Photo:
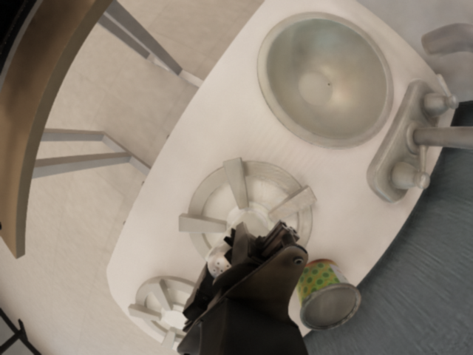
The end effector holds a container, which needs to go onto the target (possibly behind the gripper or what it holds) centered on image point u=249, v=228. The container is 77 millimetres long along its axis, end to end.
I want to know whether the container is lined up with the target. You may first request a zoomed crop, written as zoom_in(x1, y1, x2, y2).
zoom_in(180, 170, 310, 300)
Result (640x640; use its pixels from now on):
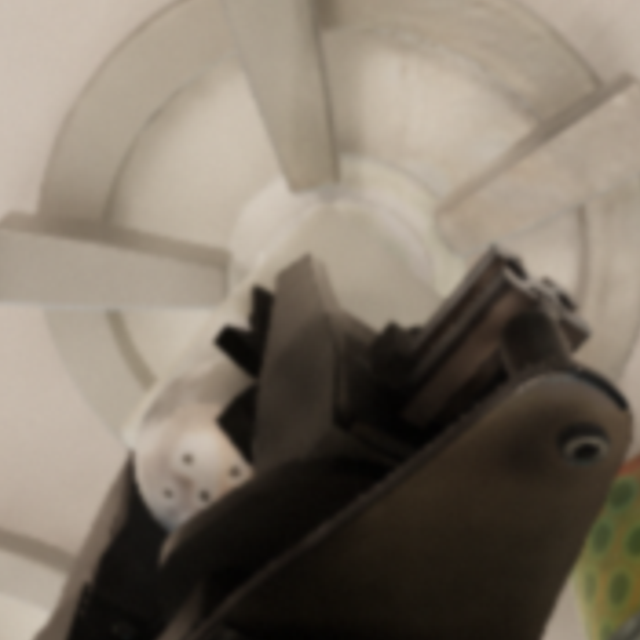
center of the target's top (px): (343, 285)
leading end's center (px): (339, 324)
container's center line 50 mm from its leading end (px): (261, 421)
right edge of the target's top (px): (434, 287)
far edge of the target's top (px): (340, 365)
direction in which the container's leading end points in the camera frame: [0.28, -0.02, 0.96]
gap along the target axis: 14.8 mm
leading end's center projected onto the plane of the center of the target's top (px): (340, 295)
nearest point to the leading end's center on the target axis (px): (342, 313)
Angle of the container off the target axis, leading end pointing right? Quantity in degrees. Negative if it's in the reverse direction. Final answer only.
12.1
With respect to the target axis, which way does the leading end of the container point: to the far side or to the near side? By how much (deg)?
far side, 6.5 degrees
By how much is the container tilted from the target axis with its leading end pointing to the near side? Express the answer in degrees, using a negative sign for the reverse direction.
-6.5
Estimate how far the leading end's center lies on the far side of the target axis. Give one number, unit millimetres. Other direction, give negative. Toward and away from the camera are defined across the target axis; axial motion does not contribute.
2.3
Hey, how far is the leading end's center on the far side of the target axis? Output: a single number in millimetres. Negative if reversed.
2.3
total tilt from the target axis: 13.7 degrees
